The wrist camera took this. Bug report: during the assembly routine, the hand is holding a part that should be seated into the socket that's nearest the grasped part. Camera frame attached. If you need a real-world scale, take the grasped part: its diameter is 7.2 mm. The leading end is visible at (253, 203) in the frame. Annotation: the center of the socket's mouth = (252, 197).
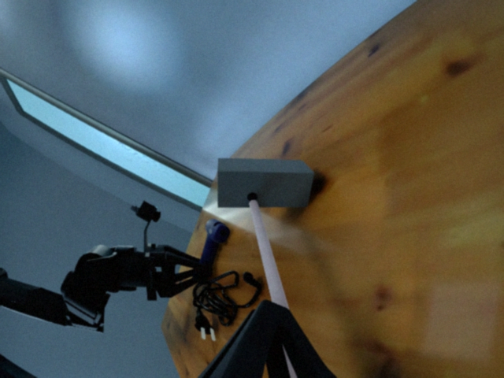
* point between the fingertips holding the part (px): (269, 310)
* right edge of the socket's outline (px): (257, 195)
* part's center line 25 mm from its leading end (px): (257, 219)
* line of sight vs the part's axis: 31°
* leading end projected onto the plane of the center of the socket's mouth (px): (253, 202)
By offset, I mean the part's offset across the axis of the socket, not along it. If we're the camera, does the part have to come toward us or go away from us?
toward us
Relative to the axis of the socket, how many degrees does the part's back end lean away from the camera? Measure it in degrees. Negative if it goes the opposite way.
-1
